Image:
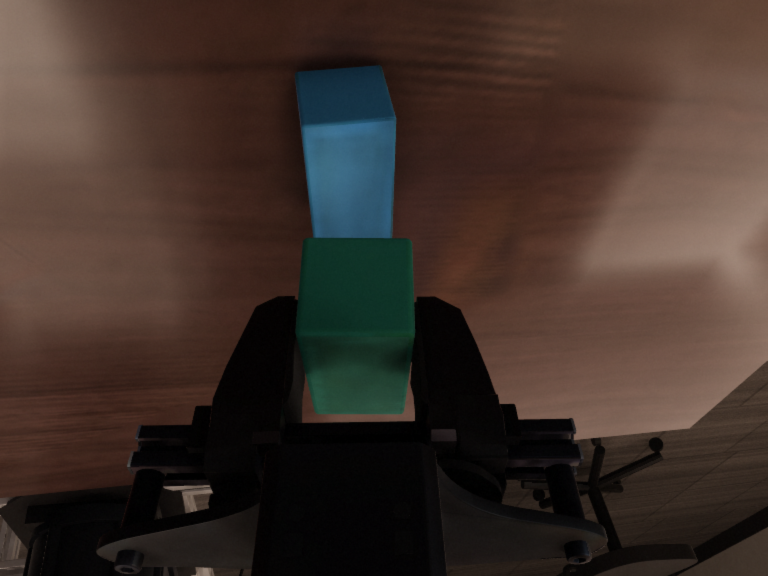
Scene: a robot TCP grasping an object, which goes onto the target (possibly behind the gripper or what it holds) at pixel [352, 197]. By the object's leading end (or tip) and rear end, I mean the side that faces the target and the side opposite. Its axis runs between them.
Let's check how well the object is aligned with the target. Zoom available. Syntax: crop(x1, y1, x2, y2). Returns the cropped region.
crop(130, 80, 520, 470)
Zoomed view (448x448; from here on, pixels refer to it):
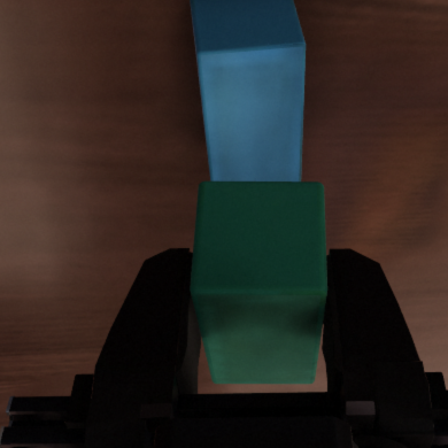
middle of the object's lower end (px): (263, 244)
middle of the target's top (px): (255, 134)
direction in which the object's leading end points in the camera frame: [-0.01, -0.86, 0.50]
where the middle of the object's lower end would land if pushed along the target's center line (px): (247, 152)
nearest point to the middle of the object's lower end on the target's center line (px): (272, 226)
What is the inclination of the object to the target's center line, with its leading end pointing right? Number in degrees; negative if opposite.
+9.6
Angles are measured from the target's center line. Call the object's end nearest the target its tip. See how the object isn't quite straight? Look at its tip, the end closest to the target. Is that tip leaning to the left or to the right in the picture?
Right
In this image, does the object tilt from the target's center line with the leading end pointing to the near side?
yes
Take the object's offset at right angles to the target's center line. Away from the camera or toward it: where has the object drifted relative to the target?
Away from it
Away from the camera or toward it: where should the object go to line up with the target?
Toward it
